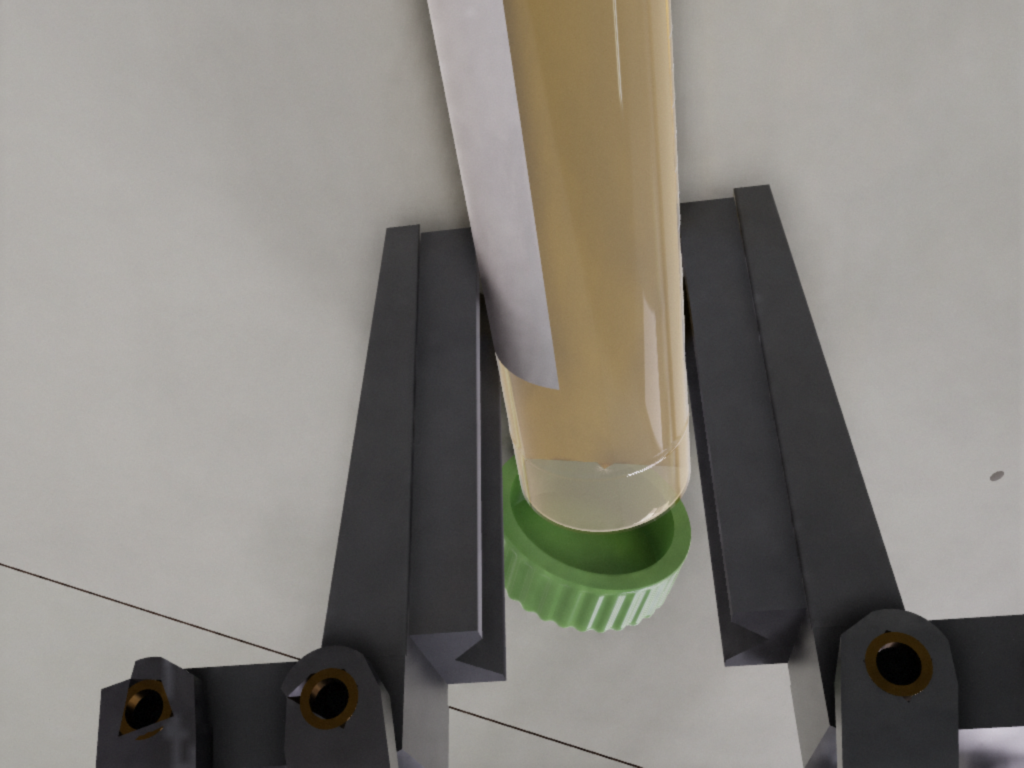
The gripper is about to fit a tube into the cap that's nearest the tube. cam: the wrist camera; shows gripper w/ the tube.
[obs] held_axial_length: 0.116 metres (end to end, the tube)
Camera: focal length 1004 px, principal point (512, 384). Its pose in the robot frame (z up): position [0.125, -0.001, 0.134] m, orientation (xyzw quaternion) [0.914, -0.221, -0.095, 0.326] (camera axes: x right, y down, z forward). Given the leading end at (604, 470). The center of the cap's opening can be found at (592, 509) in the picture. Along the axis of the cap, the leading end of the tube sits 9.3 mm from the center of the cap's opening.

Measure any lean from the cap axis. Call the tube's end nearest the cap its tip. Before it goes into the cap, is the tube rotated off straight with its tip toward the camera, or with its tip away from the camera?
It's rotated with its tip away from the camera.
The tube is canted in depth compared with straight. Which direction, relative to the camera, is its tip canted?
Away from the camera
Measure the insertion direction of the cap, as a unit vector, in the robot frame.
[-0.63, -0.78, 0.02]
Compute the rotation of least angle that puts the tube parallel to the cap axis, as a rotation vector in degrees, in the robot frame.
[-1, 1, -19]
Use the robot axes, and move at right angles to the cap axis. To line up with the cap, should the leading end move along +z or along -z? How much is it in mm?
0.3 mm -z
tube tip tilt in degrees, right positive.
18
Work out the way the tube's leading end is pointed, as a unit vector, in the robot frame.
[-0.33, -0.94, -0.01]
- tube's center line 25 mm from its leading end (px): (590, 349)
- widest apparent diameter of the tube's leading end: 170 px
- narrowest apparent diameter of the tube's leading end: 120 px
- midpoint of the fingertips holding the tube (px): (581, 269)
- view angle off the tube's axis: 45°
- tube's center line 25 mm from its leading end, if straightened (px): (647, 348)
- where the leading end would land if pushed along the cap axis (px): (590, 510)
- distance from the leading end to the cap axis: 0.5 mm
